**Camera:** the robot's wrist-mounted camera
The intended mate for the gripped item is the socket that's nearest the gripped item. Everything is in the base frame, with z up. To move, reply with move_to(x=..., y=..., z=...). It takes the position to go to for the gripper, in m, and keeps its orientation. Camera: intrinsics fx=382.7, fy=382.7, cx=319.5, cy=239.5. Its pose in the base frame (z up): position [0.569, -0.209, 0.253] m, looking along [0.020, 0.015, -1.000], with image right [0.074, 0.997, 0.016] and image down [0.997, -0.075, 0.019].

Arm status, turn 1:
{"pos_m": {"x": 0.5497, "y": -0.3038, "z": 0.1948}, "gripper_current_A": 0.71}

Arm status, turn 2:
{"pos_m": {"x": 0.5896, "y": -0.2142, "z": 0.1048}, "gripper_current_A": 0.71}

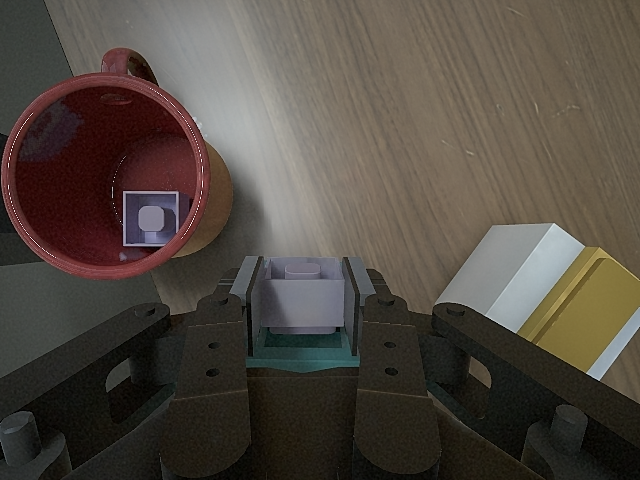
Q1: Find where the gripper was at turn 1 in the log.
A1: {"x": 0.5497, "y": -0.3038, "z": 0.1948}
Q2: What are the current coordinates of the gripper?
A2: {"x": 0.5896, "y": -0.2142, "z": 0.1048}
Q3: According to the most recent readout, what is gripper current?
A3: 0.71 A
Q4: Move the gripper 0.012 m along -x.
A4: move_to(x=0.5776, y=-0.2142, z=0.1048)
